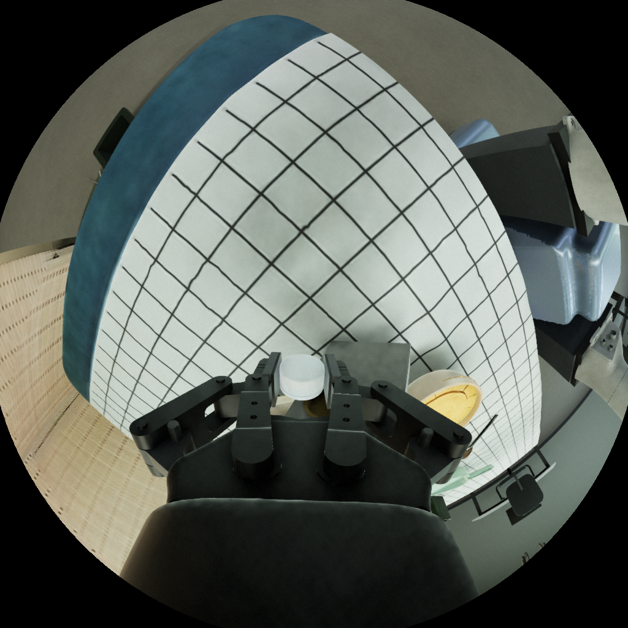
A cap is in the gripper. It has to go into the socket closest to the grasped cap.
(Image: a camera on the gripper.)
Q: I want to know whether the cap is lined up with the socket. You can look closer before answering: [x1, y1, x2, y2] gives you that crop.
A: [240, 300, 390, 450]
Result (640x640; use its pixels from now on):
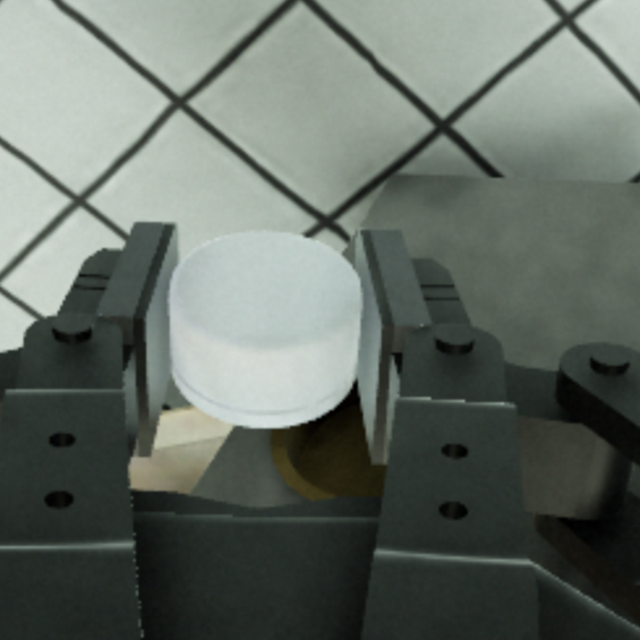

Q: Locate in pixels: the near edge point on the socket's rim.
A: [405, 493]

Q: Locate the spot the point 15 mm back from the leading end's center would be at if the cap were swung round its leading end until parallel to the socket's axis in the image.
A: [240, 293]

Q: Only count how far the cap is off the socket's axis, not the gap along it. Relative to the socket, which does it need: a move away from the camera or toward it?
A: toward

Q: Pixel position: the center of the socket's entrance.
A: [379, 423]

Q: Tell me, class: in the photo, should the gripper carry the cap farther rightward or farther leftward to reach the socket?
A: It should carry it farther rightward.

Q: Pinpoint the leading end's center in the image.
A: [264, 361]

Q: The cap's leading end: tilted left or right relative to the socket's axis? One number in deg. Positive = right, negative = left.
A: -14.6

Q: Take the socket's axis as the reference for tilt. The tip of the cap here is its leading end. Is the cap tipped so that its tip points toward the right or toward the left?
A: Its tip points toward the left.

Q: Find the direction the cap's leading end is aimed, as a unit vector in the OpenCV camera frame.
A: [-0.05, 0.91, 0.42]

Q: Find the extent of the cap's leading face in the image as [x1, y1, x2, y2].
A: [171, 303, 356, 428]

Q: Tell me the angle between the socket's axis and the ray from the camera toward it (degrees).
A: 43.6 degrees

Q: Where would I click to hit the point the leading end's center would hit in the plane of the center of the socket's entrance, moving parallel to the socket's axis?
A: [284, 422]
